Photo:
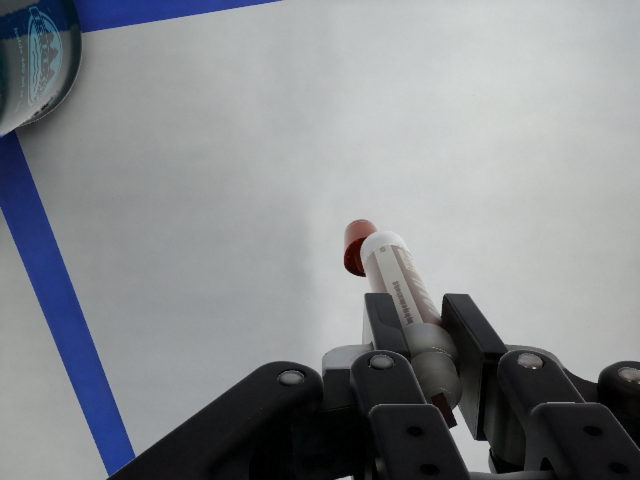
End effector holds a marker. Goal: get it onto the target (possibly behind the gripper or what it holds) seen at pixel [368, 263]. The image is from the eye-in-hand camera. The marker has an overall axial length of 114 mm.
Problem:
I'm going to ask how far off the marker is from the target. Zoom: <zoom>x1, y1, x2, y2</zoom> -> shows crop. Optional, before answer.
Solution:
<zoom>320, 190, 460, 330</zoom>
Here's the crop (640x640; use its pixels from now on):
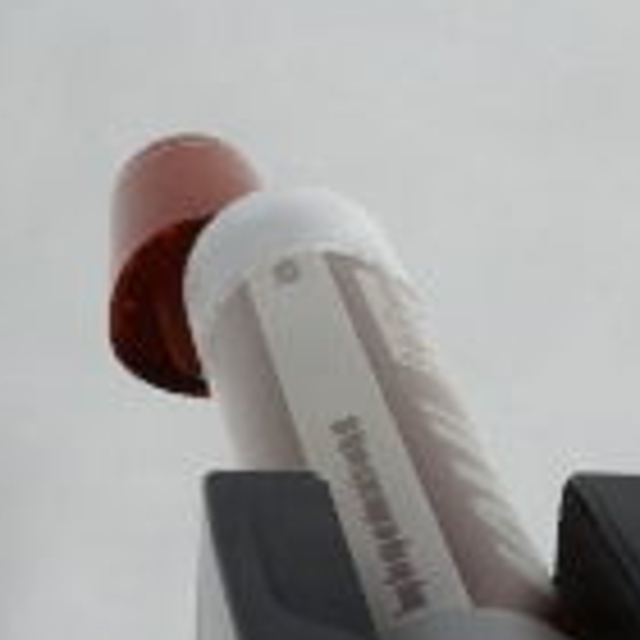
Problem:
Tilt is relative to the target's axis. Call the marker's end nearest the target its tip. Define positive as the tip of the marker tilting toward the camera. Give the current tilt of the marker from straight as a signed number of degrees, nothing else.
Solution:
-7.3
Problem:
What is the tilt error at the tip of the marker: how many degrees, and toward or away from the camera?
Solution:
7.3° away from the camera
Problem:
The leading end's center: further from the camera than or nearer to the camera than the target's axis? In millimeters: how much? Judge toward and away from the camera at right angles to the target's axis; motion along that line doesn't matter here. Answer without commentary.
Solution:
7.6 mm nearer
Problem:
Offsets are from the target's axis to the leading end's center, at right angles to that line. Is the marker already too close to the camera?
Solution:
Yes
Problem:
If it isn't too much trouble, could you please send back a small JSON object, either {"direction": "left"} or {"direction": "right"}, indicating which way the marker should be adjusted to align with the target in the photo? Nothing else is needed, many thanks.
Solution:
{"direction": "left"}
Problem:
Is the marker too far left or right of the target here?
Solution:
right
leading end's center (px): [289, 284]
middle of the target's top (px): [219, 337]
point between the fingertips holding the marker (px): [429, 625]
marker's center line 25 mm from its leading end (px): [330, 391]
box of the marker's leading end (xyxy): [183, 182, 395, 384]
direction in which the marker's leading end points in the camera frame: [-0.03, -0.30, 0.95]
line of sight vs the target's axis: 28.1°
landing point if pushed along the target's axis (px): [276, 241]
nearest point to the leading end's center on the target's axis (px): [230, 383]
